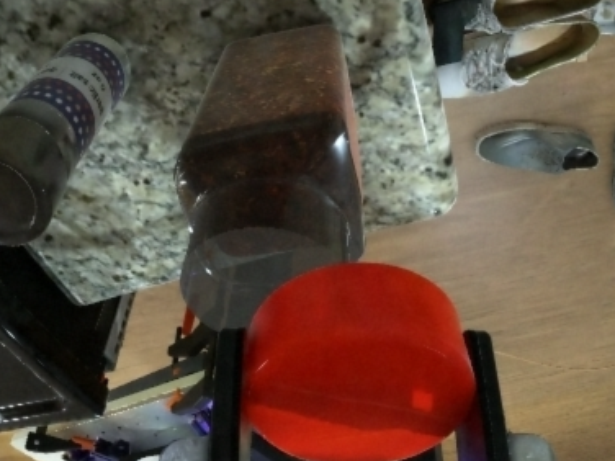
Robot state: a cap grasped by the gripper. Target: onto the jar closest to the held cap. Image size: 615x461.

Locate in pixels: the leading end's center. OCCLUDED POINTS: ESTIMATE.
[354, 342]
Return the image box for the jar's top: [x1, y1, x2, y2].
[179, 227, 351, 345]
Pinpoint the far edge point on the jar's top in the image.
[268, 346]
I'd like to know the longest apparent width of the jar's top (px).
173
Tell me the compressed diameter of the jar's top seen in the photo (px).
118
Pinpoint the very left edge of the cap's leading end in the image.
[248, 340]
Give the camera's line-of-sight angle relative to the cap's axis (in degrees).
47
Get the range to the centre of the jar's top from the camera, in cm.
15.5 cm
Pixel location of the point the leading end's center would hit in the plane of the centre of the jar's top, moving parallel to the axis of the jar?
[352, 287]
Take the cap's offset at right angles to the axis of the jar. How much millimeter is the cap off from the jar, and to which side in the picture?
25.1 mm to the right
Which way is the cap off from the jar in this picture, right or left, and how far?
Right, 25.1 mm
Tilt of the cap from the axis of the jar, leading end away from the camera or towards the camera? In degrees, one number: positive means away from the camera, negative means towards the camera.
6
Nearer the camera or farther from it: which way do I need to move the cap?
Farther from it.
